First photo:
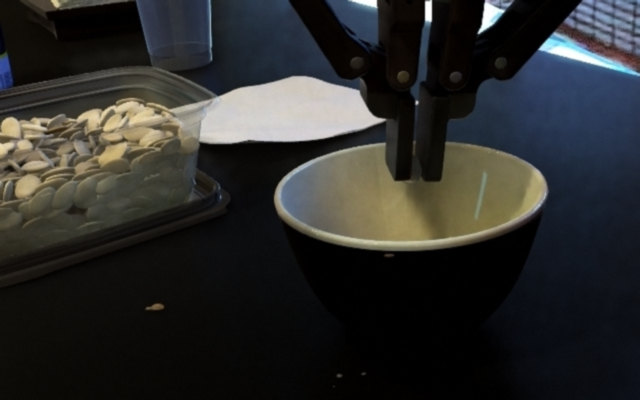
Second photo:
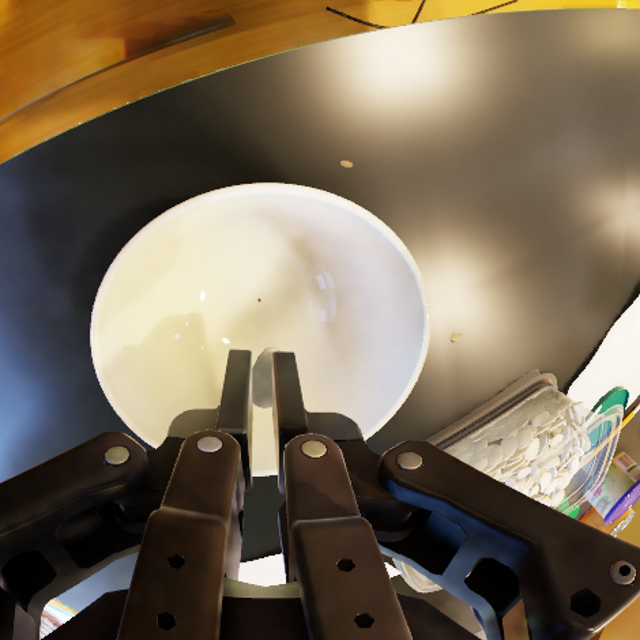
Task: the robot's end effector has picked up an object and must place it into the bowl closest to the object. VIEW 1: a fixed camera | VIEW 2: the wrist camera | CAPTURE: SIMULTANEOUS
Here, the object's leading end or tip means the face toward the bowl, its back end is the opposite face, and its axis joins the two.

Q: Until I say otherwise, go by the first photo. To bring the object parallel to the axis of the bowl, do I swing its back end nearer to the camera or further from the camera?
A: further
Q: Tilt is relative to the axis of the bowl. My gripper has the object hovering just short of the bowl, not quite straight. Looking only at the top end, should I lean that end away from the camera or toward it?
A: Away from the camera.
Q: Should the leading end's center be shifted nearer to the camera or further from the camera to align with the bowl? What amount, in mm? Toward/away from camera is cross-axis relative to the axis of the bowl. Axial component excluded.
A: nearer, 1 mm
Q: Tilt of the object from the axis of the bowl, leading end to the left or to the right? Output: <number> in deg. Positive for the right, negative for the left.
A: -4
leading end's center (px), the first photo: (409, 171)
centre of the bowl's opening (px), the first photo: (408, 184)
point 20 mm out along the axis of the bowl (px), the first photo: (407, 139)
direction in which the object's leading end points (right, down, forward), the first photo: [0.02, 0.78, 0.62]
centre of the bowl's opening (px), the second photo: (267, 364)
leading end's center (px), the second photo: (267, 376)
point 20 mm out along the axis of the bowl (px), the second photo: (275, 404)
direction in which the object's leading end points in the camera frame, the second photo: [-0.15, -0.01, 0.99]
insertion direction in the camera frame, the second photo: [-0.16, -0.28, 0.95]
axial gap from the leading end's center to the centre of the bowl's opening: 6 mm
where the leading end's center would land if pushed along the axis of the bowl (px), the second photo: (265, 366)
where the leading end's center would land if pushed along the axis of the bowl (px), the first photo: (409, 183)
